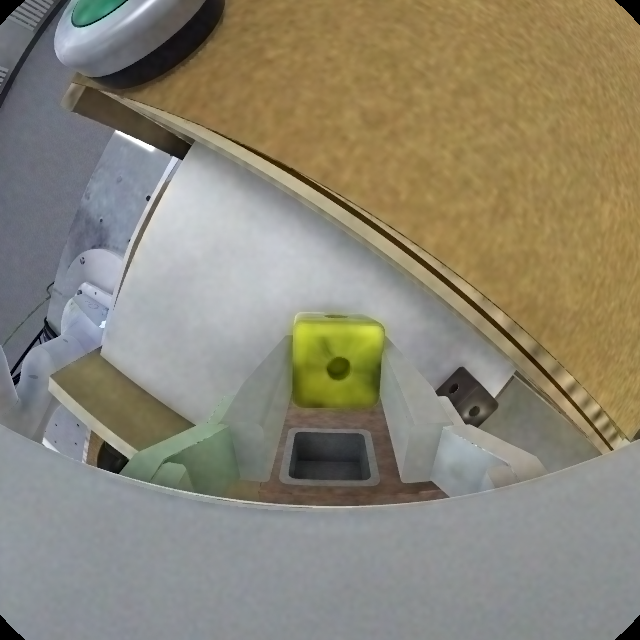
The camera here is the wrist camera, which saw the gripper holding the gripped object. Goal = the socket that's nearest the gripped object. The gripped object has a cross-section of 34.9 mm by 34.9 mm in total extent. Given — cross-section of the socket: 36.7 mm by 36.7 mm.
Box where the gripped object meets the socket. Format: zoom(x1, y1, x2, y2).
zoom(210, 270, 490, 550)
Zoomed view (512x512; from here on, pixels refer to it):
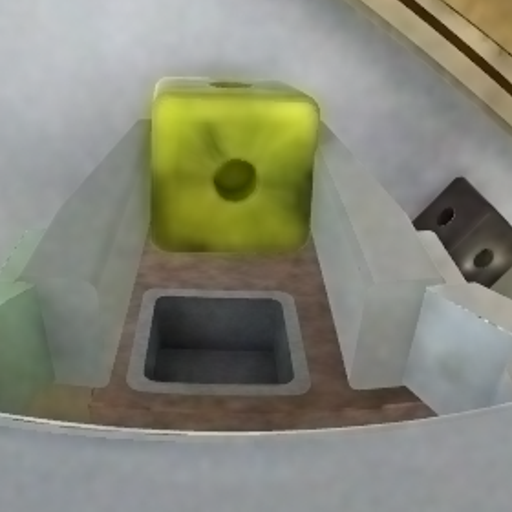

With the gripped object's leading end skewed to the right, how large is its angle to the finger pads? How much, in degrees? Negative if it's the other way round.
-2

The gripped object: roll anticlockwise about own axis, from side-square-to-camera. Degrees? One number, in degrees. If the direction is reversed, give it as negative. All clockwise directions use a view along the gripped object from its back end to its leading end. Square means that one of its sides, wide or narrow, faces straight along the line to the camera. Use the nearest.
7

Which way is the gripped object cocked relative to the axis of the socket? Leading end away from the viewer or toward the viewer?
toward

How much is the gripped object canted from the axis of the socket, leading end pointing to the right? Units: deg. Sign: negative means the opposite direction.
0

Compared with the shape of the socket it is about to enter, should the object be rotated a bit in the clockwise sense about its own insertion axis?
Yes

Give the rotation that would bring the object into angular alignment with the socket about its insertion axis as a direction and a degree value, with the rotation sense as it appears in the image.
clockwise 5 deg

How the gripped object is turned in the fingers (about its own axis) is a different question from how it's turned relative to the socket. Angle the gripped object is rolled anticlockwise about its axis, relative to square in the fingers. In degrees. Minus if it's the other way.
6

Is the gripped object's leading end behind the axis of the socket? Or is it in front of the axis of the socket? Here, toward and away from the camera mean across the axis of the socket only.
behind

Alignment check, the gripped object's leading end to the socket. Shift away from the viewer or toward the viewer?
toward
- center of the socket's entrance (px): [218, 336]
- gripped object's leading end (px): [223, 228]
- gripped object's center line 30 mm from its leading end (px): [229, 106]
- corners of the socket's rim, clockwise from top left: [156, 295], [281, 298], [295, 384], [141, 380]
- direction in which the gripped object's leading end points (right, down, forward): [-0.04, 0.99, 0.14]
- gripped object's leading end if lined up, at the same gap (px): [224, 234]
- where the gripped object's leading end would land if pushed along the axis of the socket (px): [218, 329]
